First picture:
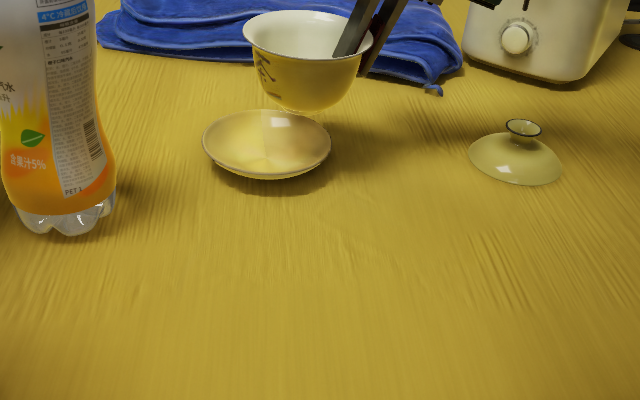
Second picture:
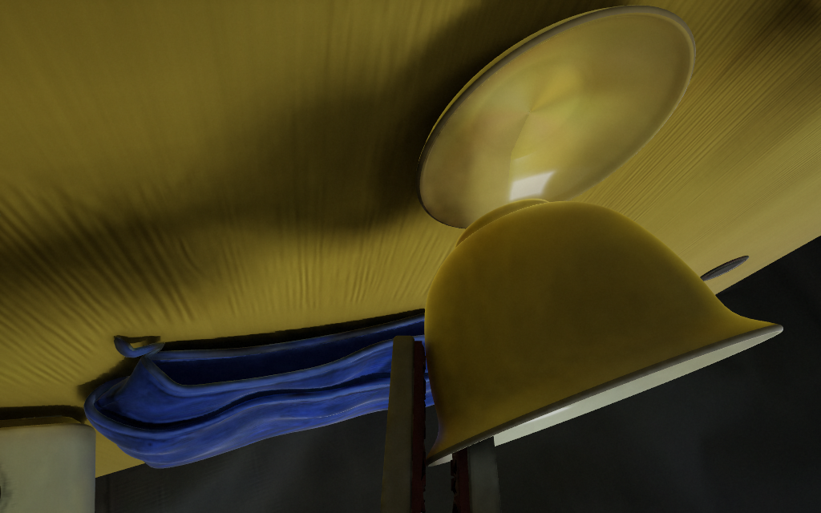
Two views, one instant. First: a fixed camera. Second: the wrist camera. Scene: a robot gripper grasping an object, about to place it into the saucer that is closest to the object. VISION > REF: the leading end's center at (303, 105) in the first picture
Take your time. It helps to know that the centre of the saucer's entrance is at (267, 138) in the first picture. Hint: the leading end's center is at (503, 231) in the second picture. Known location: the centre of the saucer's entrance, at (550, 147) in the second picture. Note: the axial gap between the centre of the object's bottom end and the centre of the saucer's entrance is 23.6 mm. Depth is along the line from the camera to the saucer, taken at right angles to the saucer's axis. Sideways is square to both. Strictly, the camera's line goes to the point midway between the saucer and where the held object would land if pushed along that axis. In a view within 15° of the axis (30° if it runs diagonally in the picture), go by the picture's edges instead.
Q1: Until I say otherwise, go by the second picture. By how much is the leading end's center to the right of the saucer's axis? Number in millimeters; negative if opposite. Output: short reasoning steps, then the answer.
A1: Leading end at (503, 231), saucer at (550, 147)
Gap along the axis ≈ 23.6 mm
Pushed straight in, it lands at (474, 175)
Its miss has a component of 79.8 px to the left
Scale that way ≈ 3.09 px/mm
Offset = 79.8 / 3.09 = 25.8 mm
Final answer: -25.8
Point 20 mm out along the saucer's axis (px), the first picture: (268, 114)
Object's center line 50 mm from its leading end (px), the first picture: (307, 40)
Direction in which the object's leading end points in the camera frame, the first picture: [-0.08, 0.81, 0.58]
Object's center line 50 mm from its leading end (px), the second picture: (580, 385)
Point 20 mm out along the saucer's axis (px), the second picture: (579, 193)
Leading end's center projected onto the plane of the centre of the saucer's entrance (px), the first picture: (301, 133)
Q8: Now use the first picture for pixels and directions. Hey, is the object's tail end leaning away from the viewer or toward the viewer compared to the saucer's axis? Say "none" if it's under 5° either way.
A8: none
